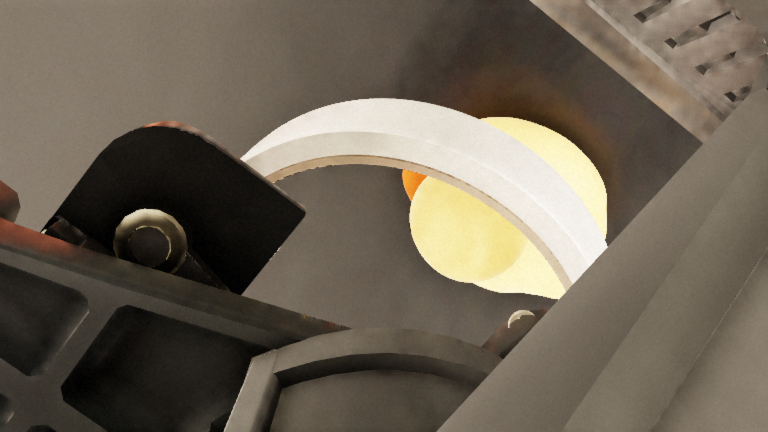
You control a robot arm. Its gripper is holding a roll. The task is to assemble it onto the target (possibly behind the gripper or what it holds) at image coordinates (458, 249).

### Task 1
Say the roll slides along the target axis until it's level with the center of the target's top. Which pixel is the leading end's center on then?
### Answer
[416, 268]

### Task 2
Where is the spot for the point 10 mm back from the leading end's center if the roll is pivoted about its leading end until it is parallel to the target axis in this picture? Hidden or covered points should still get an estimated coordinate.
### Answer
[389, 324]

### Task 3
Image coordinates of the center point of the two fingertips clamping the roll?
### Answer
[362, 333]

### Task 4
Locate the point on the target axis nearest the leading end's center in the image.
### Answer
[445, 279]

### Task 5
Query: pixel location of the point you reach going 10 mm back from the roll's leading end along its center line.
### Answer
[390, 324]

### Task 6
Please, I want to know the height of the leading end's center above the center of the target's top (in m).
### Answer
0.0135

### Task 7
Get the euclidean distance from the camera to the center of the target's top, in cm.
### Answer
19.3 cm

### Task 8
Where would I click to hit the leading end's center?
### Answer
[401, 299]

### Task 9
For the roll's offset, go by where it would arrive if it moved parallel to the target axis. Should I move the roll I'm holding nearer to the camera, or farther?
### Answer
I should move it nearer.

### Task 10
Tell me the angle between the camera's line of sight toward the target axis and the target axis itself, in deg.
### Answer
30

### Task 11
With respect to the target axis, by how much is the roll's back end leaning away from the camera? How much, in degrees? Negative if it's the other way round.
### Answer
-1
